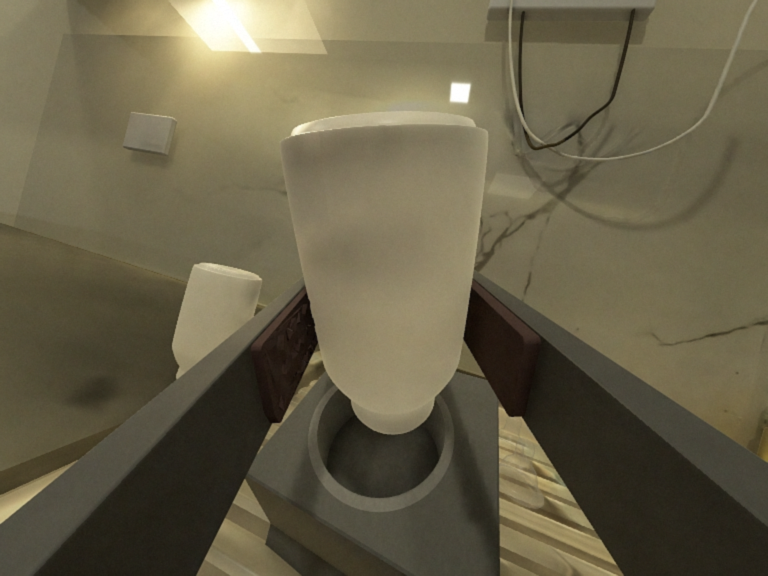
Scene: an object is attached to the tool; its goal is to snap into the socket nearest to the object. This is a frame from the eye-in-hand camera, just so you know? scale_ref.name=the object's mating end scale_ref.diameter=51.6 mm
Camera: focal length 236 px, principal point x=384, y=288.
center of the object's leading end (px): x=392, y=395
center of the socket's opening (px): x=381, y=420
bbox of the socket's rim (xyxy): [317, 371, 445, 497]
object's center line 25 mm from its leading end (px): x=390, y=352
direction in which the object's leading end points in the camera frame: [0.04, 0.89, 0.45]
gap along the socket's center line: 7 mm
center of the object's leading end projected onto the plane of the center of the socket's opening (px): x=392, y=404
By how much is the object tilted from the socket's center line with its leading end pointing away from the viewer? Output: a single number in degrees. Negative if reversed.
-0.6
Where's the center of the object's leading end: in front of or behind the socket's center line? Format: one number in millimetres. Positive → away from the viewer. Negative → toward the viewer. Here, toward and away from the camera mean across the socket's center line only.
7
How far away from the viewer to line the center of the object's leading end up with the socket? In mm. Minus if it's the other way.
-7
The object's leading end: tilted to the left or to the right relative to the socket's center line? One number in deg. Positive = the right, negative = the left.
1.1
